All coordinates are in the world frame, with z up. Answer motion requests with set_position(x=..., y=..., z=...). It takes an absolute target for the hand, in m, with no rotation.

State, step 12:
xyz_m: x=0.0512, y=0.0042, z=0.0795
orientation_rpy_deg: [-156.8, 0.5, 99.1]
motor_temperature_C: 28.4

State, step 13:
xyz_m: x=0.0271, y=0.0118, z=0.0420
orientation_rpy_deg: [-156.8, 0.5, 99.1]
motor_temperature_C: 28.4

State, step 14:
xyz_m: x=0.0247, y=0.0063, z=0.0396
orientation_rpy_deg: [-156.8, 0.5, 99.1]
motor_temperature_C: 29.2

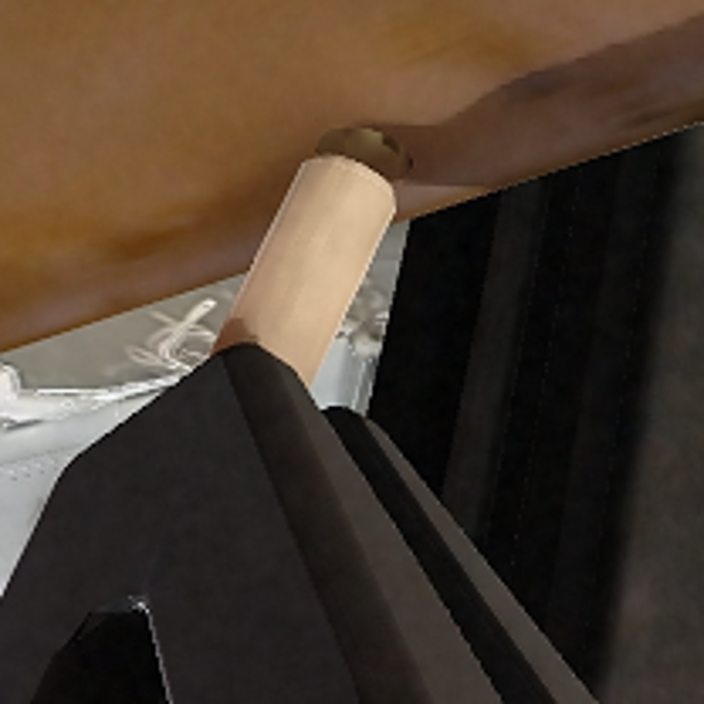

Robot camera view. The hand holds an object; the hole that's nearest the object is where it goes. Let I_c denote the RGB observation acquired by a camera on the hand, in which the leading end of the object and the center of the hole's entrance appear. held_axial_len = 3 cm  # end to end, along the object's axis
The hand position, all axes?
x=0.0247, y=0.0063, z=0.0396
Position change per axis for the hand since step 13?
x=-0.0024, y=-0.0055, z=-0.0024
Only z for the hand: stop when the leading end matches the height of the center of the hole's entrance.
set_position(x=0.0247, y=0.0063, z=0.0379)
